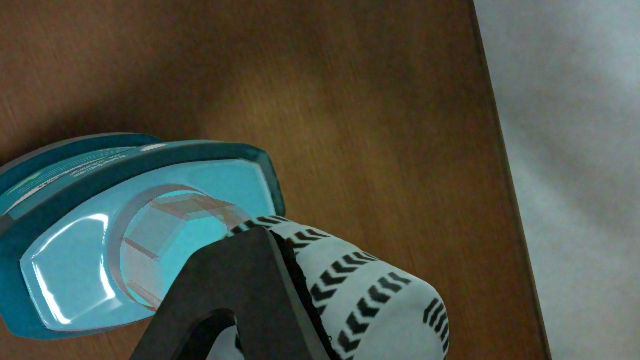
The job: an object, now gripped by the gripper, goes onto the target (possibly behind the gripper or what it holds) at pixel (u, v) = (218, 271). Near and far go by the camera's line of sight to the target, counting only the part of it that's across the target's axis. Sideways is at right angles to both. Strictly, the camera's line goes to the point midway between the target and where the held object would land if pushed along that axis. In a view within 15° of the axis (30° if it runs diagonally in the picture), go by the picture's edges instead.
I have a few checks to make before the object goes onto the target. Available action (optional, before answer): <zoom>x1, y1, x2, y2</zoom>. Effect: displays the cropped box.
<zoom>40, 50, 350, 360</zoom>
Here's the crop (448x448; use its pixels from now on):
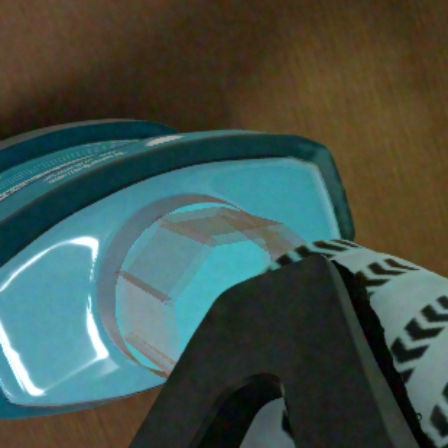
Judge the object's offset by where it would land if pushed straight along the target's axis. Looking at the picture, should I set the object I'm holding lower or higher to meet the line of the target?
higher
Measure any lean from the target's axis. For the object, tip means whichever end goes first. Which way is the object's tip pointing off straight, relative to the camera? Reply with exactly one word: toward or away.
toward
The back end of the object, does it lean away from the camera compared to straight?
Yes
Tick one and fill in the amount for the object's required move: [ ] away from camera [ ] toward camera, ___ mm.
Toward camera, 3.5 mm
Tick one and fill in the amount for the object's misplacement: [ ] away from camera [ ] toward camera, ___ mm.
Away from camera, 3.5 mm
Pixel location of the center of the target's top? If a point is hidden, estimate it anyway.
[257, 320]
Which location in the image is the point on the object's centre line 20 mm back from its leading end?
[415, 423]
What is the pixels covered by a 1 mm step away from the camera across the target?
6.8
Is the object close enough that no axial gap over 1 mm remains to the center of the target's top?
no
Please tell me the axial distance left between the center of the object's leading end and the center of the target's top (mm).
10.5 mm
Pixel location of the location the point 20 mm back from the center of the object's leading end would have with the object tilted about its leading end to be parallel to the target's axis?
[378, 401]
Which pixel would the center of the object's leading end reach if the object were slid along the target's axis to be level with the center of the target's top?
[272, 342]
